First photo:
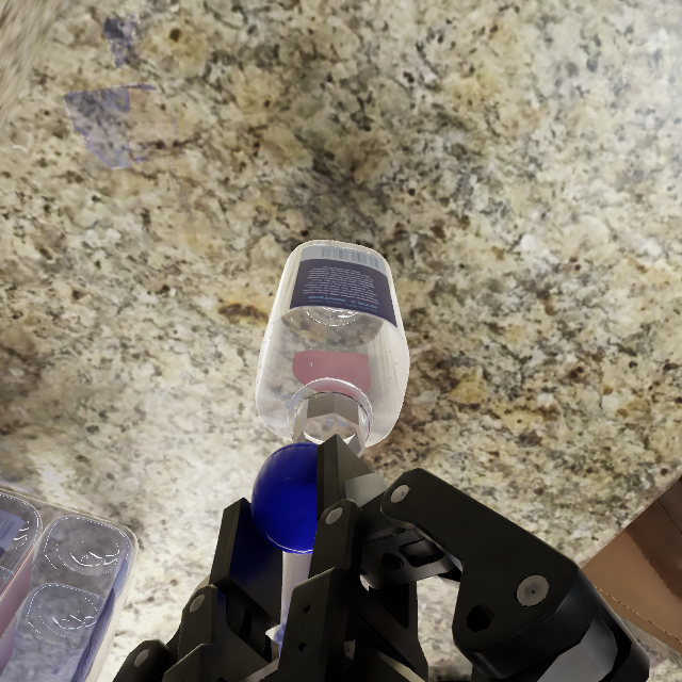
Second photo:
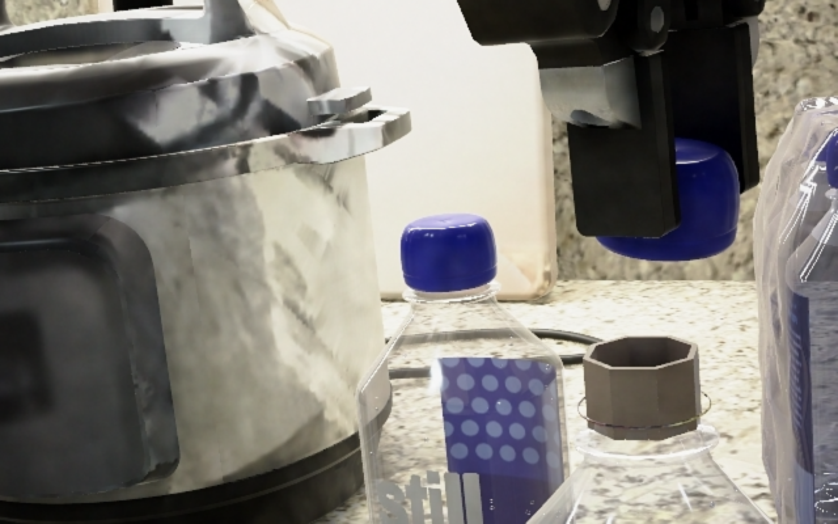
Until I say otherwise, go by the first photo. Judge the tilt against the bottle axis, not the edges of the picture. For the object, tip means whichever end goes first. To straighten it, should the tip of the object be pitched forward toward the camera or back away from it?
The tip should be pitched forward toward the camera.
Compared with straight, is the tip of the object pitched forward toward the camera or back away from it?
The tip is pitched back away from the camera.
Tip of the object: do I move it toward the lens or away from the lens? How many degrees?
Toward the lens, 6.4°
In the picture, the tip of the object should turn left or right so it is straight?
left
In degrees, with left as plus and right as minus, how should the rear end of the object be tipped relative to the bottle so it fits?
-2.9°
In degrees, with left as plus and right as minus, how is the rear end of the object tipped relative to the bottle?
+2.9°
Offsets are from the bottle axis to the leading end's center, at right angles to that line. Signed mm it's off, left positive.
7.1 mm
